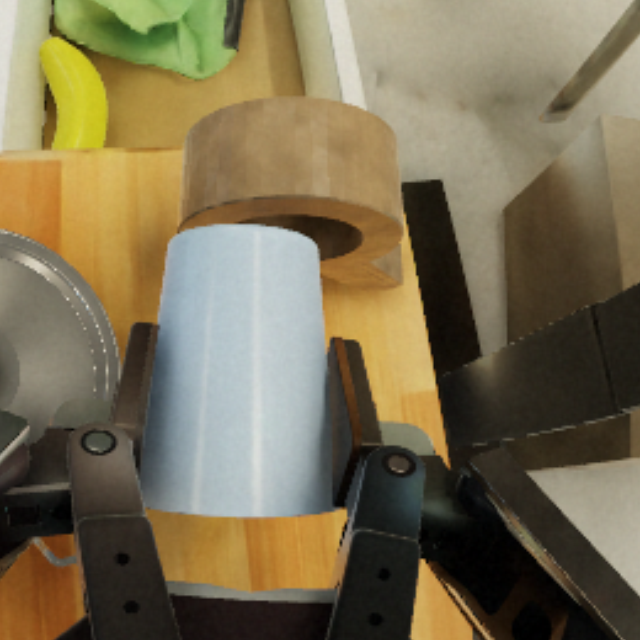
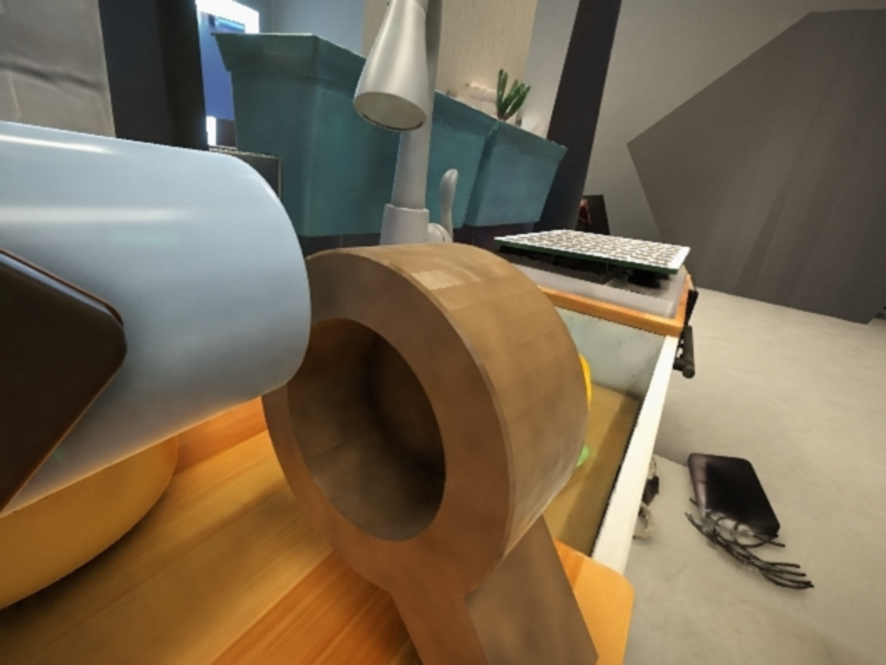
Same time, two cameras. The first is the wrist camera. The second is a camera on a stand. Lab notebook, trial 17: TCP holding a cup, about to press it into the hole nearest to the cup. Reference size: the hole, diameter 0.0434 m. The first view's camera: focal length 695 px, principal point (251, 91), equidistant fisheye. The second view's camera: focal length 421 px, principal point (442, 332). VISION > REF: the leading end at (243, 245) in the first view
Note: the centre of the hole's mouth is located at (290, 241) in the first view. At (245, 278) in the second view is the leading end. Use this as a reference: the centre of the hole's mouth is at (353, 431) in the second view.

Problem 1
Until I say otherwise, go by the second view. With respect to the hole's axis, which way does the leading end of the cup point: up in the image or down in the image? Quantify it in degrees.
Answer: 2° up
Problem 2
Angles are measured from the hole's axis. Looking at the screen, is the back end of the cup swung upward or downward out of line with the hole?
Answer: downward
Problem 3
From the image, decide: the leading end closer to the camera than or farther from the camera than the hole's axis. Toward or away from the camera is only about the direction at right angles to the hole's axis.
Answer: Farther
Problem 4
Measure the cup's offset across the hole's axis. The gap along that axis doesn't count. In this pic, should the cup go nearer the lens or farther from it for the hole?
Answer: Nearer
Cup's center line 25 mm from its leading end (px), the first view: (240, 342)
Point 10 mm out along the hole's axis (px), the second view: (308, 453)
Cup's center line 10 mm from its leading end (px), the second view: (180, 288)
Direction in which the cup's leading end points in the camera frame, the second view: [0.61, -0.24, 0.75]
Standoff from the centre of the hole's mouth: 11.4 mm
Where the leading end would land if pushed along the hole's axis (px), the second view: (304, 272)
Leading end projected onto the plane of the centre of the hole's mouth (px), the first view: (244, 204)
